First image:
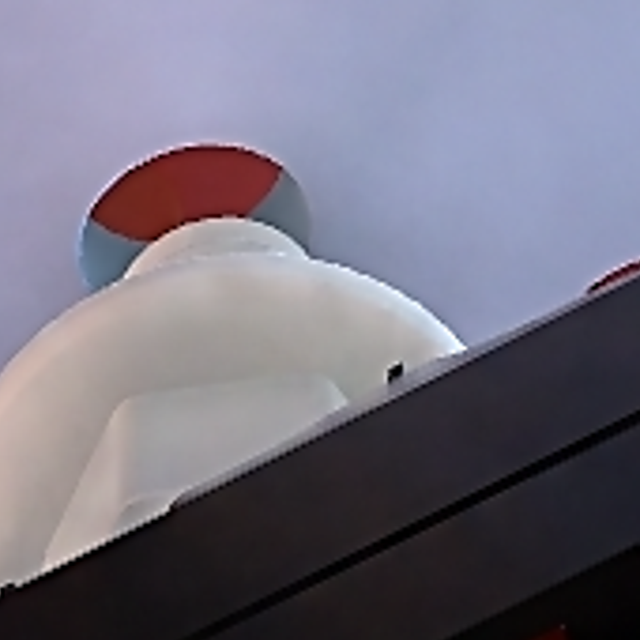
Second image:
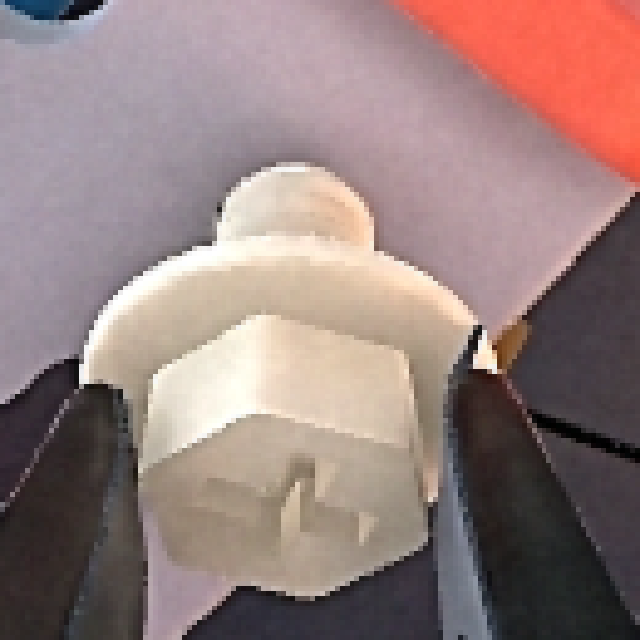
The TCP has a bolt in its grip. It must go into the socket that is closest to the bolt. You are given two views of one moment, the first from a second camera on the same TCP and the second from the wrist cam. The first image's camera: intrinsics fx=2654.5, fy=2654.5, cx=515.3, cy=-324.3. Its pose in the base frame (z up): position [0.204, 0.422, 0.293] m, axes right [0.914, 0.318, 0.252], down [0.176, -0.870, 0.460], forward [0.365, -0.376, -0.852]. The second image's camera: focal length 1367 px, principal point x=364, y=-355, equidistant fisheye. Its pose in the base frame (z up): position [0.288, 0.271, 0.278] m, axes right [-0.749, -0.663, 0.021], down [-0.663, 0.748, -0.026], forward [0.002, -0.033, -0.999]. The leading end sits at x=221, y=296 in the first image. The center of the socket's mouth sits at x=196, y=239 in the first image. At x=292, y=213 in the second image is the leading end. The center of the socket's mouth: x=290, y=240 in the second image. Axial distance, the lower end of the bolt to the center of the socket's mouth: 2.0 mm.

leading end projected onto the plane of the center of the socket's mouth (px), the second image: x=292, y=205
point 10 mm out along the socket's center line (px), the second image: x=286, y=283
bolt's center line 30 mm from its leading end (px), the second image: x=283, y=437
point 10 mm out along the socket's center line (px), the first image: x=220, y=339

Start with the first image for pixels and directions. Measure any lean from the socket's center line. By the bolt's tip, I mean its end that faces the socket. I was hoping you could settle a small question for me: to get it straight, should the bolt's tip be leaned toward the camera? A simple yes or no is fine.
Yes

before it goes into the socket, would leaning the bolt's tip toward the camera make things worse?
no

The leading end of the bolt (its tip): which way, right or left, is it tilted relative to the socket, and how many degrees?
Right, 4°

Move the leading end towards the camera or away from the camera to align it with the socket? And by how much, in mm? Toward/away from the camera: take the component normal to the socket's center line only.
towards, 3.7 mm

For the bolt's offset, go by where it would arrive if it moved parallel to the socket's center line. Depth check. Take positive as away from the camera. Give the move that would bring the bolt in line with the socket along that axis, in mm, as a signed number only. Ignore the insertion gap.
-3.7
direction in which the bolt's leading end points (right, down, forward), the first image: [-0.15, -0.25, 0.96]
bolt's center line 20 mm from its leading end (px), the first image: x=236, y=456
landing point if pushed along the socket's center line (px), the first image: x=216, y=277
